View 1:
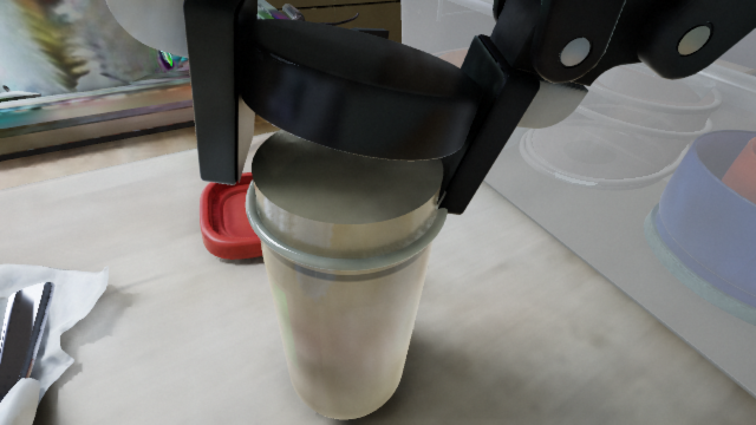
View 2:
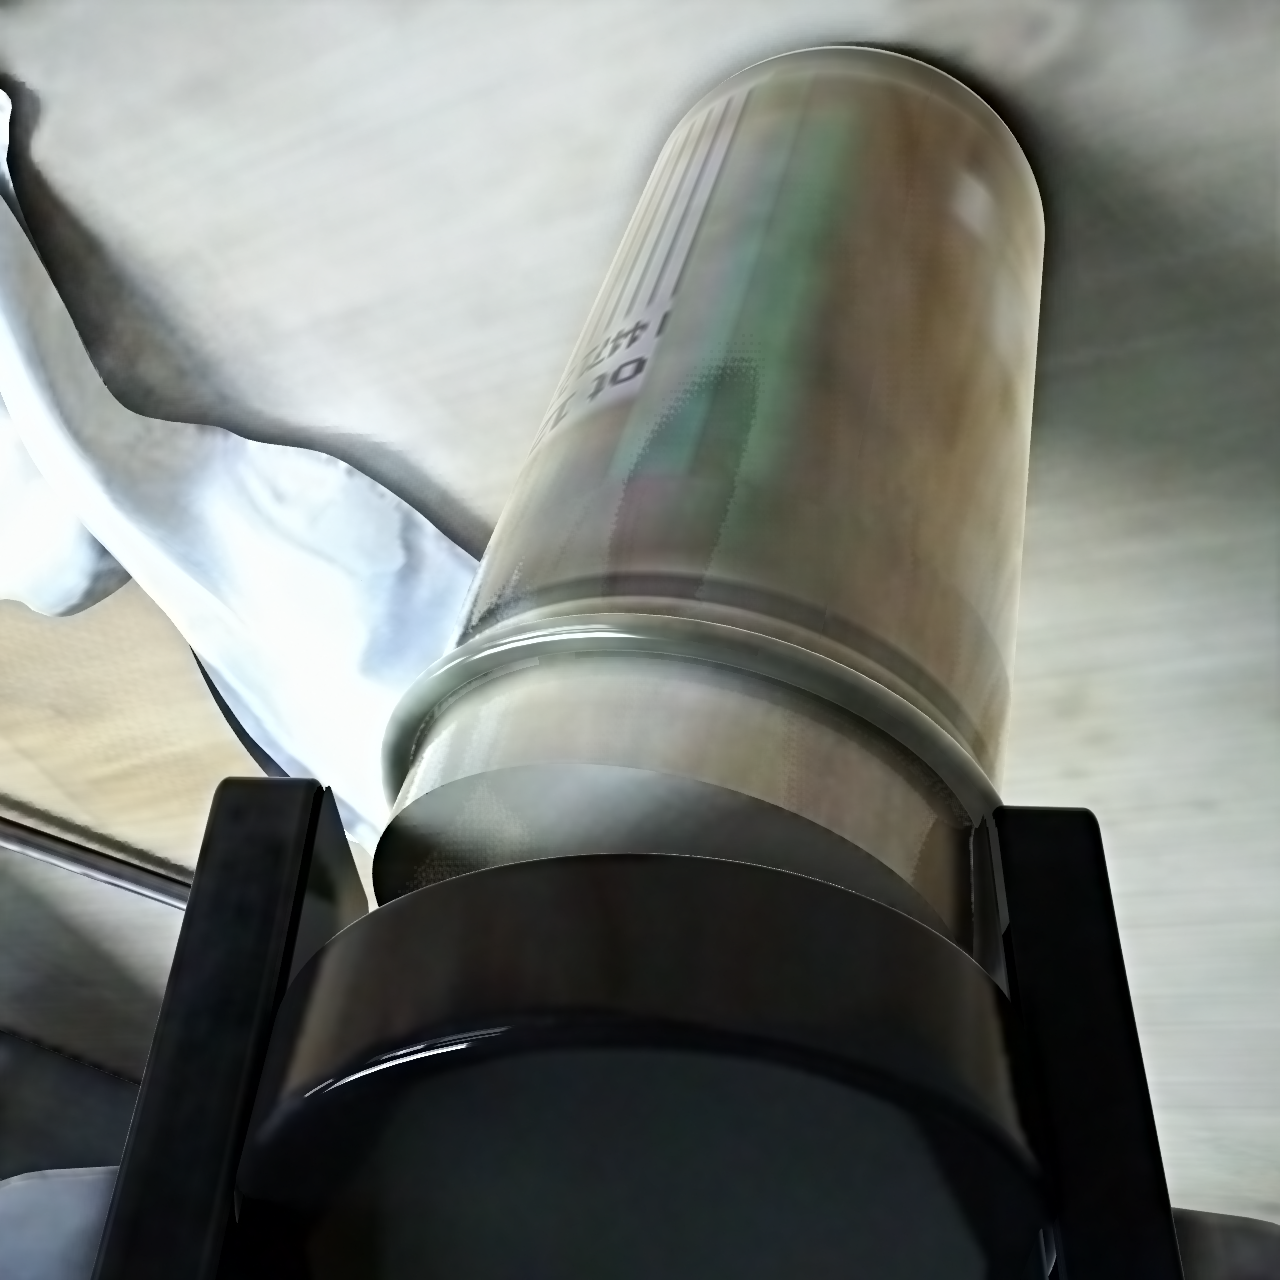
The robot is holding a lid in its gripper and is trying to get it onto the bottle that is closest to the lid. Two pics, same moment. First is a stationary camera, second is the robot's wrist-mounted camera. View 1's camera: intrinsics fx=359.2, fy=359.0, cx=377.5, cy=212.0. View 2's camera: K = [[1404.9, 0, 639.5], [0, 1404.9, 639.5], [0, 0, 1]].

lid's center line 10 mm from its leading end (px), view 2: (643, 1238)
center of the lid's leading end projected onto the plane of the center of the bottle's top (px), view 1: (356, 152)
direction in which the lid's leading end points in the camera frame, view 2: [0.04, -0.67, 0.74]
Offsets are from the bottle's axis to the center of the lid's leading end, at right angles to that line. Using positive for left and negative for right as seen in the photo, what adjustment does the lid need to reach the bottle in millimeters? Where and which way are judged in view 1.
+1.7 mm
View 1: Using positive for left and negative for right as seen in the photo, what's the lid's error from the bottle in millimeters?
-1.7 mm
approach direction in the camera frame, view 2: [0.23, -0.72, 0.66]
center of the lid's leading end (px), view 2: (649, 1091)
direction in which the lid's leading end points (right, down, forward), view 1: [-0.24, 0.80, 0.55]
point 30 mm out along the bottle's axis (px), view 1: (351, 21)
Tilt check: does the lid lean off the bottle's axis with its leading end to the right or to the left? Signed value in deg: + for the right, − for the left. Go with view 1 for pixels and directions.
-10
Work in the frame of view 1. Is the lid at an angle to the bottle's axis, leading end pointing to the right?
no
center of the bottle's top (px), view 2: (660, 955)
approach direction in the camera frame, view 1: [-0.06, 0.75, 0.66]
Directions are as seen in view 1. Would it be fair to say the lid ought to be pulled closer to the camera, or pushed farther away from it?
pulled
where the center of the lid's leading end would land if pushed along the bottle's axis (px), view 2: (686, 936)
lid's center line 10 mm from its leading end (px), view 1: (367, 60)
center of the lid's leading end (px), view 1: (357, 106)
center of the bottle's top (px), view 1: (349, 159)
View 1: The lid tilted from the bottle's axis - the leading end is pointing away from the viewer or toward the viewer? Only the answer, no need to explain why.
toward
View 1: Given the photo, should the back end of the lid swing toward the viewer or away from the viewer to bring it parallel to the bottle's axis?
toward
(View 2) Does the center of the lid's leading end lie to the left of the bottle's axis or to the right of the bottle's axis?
right
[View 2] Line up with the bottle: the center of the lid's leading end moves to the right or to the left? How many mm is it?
1.5 mm left
